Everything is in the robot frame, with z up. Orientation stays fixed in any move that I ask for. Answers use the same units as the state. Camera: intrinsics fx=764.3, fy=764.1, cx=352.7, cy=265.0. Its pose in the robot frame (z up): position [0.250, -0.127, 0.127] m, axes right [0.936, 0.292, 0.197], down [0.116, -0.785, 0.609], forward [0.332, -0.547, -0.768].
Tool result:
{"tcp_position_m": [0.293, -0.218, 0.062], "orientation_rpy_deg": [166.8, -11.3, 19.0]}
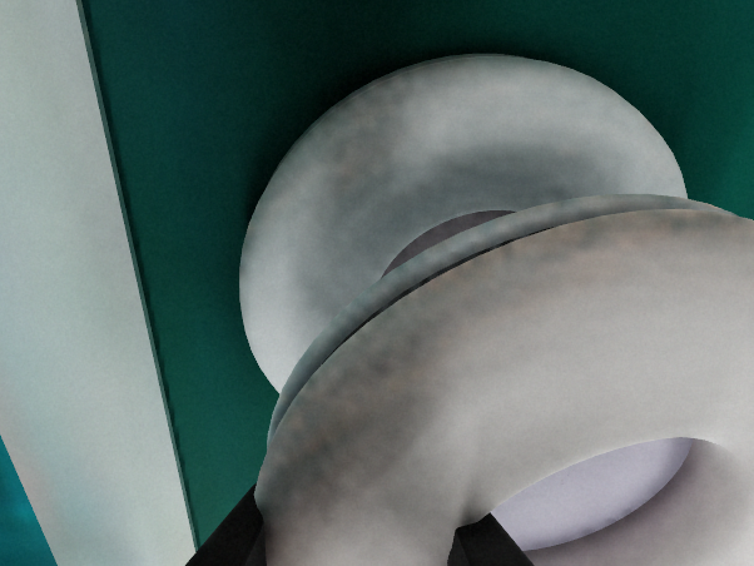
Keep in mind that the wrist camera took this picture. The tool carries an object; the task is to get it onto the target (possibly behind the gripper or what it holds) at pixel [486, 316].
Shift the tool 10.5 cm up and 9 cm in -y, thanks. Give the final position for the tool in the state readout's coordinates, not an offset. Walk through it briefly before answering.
Now at [0.293, -0.218, 0.062]
Move by [0.000, -0.090, 0.105]
x: 0.293 + 0.000 = 0.293
y: -0.218 - 0.090 = -0.308
z: 0.062 + 0.105 = 0.167
Answer: [0.293, -0.308, 0.167]
